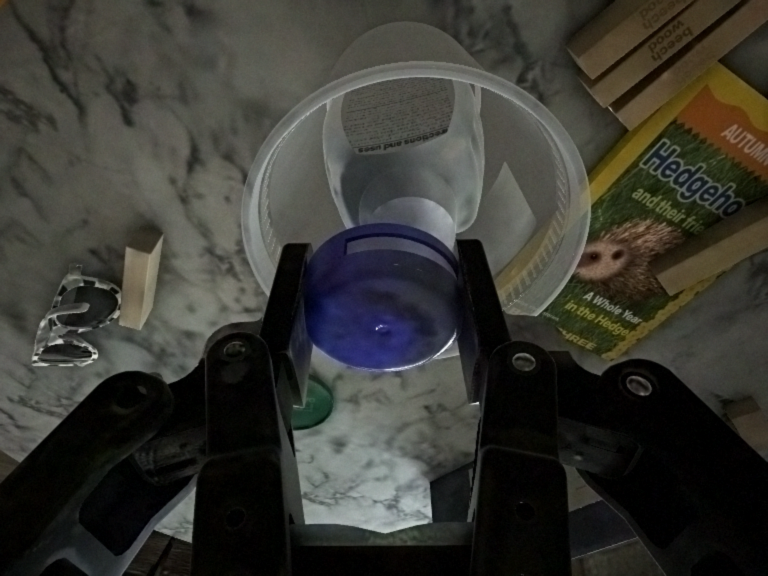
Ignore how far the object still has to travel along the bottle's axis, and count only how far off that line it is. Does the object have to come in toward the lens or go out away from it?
out
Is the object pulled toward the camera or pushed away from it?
pulled
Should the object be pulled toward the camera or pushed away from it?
pushed
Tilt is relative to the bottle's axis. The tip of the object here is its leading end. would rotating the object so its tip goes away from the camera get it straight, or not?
yes
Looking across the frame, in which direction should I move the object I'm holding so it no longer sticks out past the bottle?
To the right.
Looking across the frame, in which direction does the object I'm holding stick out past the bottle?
To the left.
